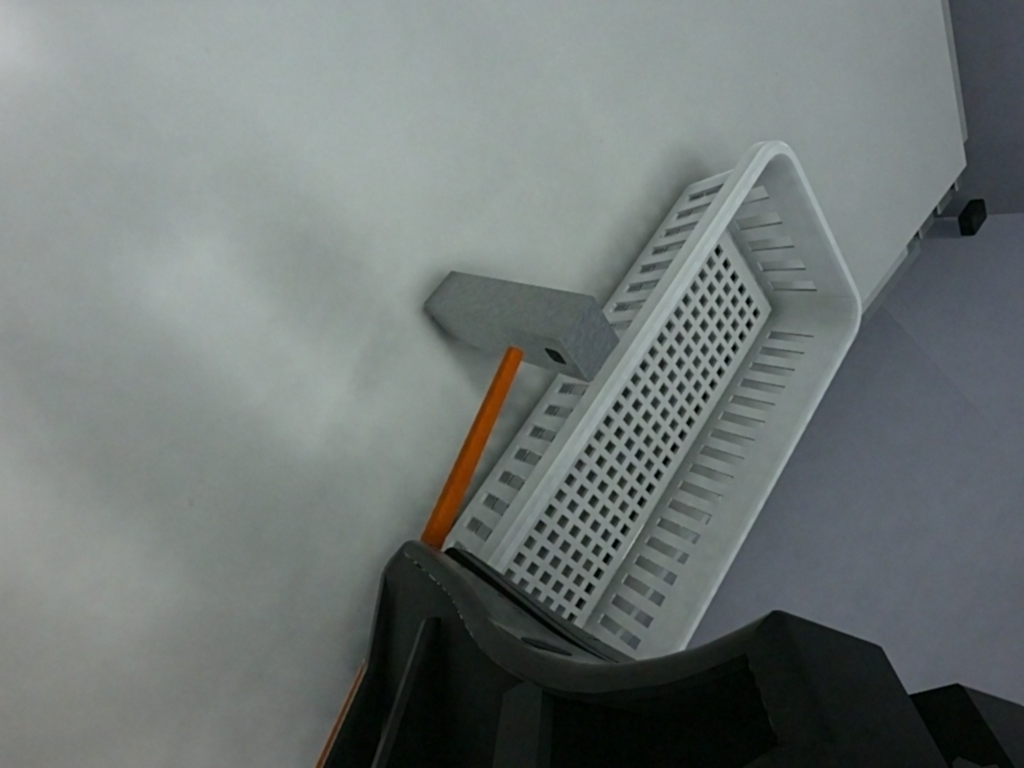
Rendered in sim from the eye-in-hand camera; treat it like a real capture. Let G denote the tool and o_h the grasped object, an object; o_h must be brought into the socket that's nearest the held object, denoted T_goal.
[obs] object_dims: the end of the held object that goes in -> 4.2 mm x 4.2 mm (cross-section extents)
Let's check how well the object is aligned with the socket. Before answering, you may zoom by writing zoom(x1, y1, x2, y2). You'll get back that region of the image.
zoom(400, 260, 590, 450)
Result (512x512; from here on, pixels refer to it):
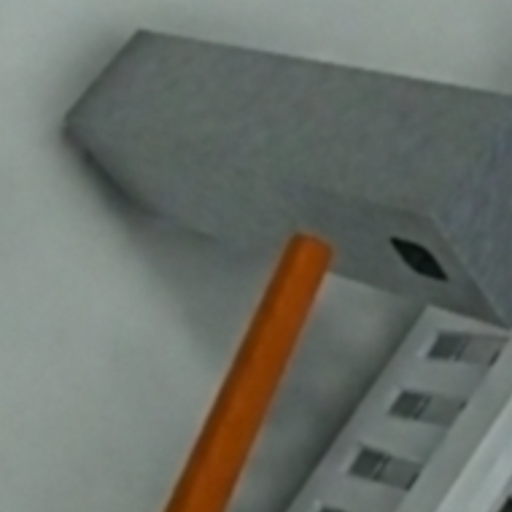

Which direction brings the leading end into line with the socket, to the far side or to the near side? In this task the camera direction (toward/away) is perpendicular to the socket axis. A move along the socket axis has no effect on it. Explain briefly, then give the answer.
Leading end at [313, 240], socket at [419, 259]
Gap along the axis ≈ 6.1 mm
Pushed straight in, it lands at [349, 194]
Its miss has a component of 9.5 px to the near side
Scale that way ≈ 3.47 px/mm
Offset = 9.5 / 3.47 = 2.7 mm
Answer: Far side

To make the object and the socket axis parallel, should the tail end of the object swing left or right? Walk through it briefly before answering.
Leading end at [313, 240]
20 mm back along its center line: [231, 427]
If it were straight, that would be at [190, 398]
The difference has a component of 49.4 px right
At about 10.46 px/mm, that's 49.4 / 10.46 = 4.7 mm
Its tail end leans asin(4.7 / 20) = 14° that way, so its leading end points left
Answer: Left

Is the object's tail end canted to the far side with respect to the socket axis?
Yes

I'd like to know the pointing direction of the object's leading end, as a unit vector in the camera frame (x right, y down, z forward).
[0.40, -0.91, 0.13]

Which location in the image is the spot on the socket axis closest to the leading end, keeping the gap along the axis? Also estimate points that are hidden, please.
[384, 305]
